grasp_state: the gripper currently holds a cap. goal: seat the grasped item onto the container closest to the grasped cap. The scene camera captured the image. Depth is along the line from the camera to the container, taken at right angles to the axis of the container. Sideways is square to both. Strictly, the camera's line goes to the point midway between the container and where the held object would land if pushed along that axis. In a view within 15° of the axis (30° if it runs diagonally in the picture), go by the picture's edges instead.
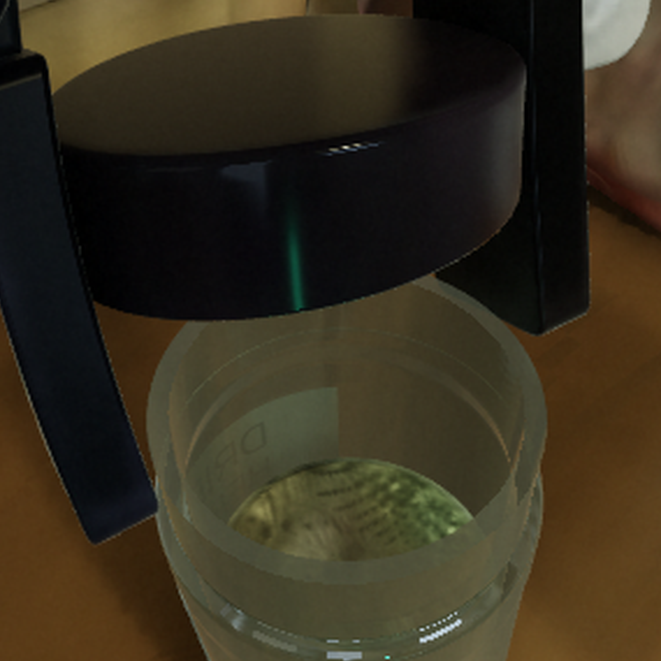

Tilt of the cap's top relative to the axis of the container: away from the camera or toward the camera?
Away
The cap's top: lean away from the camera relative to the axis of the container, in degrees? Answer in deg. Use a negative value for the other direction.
+14
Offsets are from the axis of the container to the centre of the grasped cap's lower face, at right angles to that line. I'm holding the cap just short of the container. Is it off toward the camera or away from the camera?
It's off away from the camera.
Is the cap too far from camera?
Yes
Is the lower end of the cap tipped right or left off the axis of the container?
Right
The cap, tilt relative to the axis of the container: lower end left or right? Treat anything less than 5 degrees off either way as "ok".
Right
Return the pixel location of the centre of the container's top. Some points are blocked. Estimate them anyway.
[346, 397]
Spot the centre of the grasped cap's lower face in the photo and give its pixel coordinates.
[285, 194]
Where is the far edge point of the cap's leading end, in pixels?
[301, 119]
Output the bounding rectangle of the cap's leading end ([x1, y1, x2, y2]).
[58, 117, 520, 323]
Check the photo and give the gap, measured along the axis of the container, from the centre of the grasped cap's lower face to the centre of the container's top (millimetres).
13.1 mm
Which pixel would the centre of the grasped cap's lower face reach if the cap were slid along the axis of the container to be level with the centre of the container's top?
[286, 301]
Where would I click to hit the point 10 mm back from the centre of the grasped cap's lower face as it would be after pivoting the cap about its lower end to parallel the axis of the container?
[289, 98]
